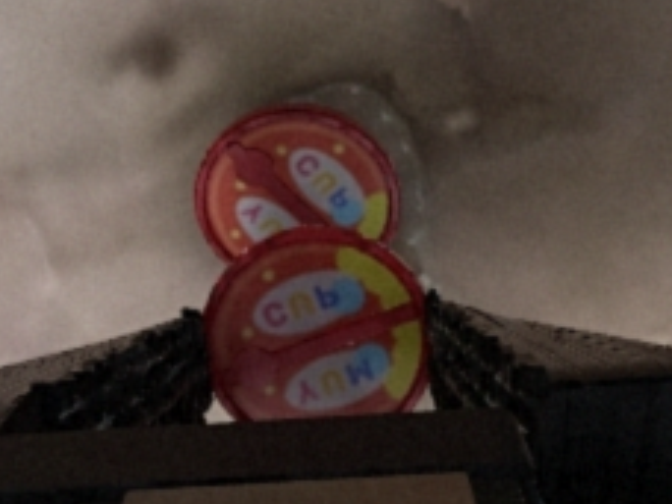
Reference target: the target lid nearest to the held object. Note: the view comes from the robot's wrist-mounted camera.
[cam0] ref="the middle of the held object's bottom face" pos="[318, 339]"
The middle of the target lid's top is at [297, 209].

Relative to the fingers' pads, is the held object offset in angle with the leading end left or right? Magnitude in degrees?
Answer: Can't tell exactly from this view: probably between 11° left and 23° right. A closer look or another angle would help.
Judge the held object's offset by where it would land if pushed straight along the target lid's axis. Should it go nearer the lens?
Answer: Yes
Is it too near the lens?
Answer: No
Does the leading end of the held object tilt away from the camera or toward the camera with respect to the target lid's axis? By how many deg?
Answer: away, 21°
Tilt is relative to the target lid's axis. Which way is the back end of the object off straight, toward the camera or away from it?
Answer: Toward the camera, by 21°.
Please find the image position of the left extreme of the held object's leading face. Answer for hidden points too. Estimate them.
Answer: [202, 331]
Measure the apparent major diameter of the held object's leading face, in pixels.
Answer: 232 px
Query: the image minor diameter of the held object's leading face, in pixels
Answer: 219 px
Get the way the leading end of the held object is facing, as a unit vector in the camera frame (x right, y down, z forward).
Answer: [0.00, -0.22, 0.98]
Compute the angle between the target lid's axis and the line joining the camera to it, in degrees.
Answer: 29°
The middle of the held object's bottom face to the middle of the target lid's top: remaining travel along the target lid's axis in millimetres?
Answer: 31.6 mm
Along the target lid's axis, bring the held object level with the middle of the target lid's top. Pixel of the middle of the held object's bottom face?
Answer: [321, 261]
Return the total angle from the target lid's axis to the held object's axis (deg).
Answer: 21°
